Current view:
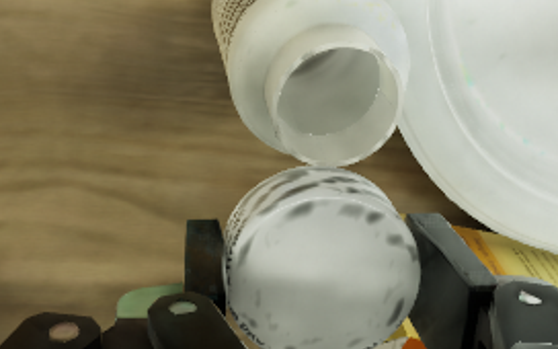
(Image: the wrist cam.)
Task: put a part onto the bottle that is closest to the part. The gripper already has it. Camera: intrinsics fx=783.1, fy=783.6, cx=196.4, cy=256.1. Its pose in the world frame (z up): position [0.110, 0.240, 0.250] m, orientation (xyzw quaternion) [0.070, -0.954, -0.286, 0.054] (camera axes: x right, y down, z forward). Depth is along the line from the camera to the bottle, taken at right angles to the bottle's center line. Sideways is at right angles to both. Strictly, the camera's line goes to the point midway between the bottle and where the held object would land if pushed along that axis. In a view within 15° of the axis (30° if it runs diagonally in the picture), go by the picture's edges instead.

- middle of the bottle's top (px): (337, 107)
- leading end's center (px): (310, 247)
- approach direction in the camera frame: [-0.06, -0.55, 0.83]
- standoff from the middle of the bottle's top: 27 mm
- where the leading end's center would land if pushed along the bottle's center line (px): (290, 187)

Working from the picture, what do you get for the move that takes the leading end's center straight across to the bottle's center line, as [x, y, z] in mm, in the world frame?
[-6.2, -21.8, 0.0]

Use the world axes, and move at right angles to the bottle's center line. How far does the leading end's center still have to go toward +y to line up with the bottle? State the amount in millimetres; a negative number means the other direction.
-22

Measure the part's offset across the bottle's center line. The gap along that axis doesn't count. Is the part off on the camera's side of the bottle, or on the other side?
the other side

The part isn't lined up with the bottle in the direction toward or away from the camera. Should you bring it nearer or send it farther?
Nearer

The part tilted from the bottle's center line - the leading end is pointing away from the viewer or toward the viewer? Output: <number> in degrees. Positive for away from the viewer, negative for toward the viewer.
9

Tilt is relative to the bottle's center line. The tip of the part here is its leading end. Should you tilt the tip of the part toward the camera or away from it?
toward

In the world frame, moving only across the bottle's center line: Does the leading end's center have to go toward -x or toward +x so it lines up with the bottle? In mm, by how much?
-x, 6 mm

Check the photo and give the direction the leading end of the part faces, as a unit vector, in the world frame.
[-0.07, 0.14, -0.99]
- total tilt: 9°
